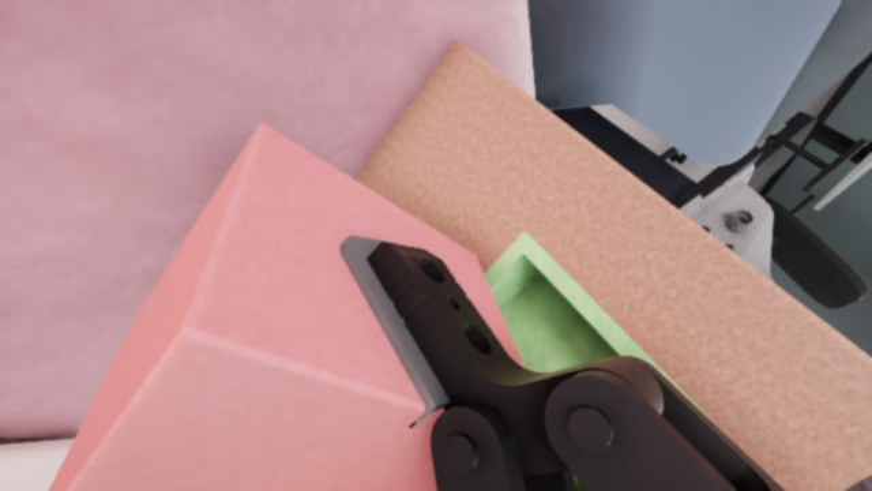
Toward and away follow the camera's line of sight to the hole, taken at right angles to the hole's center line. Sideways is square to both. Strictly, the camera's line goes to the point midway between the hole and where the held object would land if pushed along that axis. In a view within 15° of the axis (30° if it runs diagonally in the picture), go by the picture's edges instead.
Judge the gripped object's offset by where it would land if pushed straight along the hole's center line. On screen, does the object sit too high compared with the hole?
Yes
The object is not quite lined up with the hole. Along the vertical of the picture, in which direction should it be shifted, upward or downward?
Downward
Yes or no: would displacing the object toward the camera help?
Yes
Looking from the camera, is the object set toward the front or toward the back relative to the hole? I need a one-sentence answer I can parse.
It is set toward the back.
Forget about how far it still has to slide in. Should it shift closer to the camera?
Yes
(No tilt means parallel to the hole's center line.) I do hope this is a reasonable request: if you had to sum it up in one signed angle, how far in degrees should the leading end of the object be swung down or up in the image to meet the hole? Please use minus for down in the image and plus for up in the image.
+26°
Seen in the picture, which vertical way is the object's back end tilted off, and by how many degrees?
Up, 26°
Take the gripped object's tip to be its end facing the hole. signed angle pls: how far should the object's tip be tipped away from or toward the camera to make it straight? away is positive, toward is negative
+7°
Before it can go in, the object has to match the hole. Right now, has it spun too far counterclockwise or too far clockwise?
clockwise
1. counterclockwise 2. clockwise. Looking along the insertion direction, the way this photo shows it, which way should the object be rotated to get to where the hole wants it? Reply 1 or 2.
1
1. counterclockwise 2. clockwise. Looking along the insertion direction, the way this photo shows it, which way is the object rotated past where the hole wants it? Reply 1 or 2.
2
